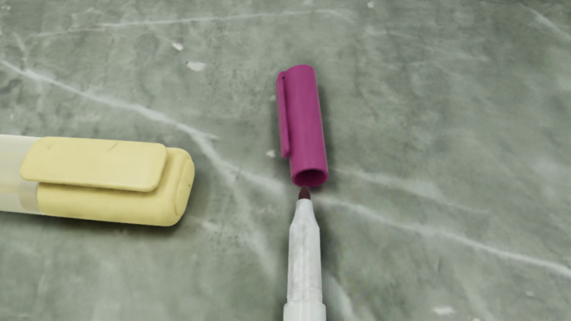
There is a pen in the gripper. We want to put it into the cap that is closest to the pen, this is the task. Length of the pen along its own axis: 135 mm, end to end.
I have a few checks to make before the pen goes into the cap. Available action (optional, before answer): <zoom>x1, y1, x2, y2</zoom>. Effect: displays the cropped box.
<zoom>180, 110, 370, 300</zoom>
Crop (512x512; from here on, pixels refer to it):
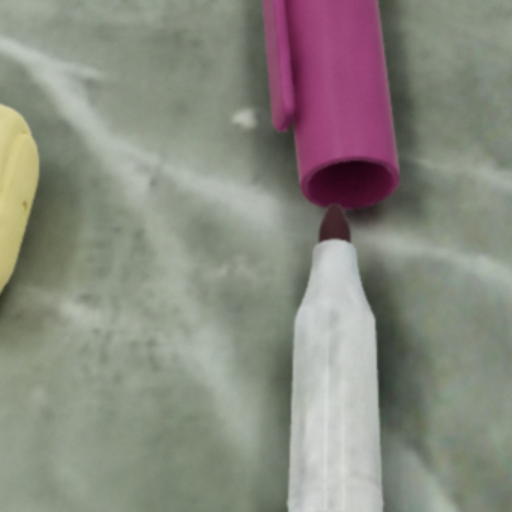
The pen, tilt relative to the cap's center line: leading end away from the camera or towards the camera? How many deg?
4° away
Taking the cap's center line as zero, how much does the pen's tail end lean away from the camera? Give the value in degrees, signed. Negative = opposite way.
-4
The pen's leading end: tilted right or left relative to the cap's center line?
right
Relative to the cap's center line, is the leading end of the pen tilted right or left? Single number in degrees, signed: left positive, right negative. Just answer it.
-5
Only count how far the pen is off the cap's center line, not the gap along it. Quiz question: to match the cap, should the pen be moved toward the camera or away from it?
Away from it
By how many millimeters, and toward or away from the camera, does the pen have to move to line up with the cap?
4 mm away from the camera.
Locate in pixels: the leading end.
(334, 205)
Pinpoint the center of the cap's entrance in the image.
(350, 184)
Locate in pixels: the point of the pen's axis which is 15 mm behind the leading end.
(334, 331)
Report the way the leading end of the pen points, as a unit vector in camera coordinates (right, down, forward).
[0.02, -0.79, 0.61]
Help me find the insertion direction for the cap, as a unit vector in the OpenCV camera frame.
[-0.07, -0.82, 0.56]
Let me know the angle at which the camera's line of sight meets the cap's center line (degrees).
58
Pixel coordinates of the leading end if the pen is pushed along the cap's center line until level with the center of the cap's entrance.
(330, 169)
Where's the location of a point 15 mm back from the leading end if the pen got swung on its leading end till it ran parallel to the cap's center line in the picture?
(348, 335)
